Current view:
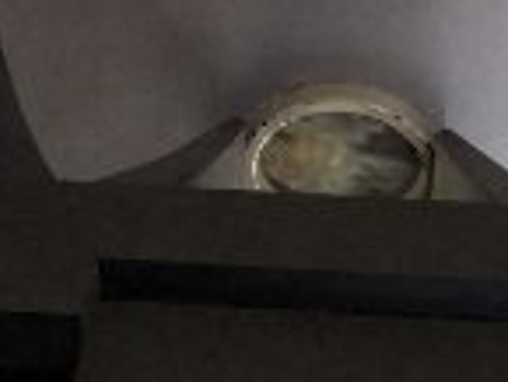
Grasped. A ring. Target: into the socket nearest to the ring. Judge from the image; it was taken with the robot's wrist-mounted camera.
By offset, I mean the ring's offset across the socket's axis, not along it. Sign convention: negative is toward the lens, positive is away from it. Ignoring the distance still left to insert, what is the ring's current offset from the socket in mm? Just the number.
-2
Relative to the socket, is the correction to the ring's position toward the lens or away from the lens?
Away from the lens
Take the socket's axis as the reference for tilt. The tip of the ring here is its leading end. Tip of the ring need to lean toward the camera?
Yes
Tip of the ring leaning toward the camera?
No
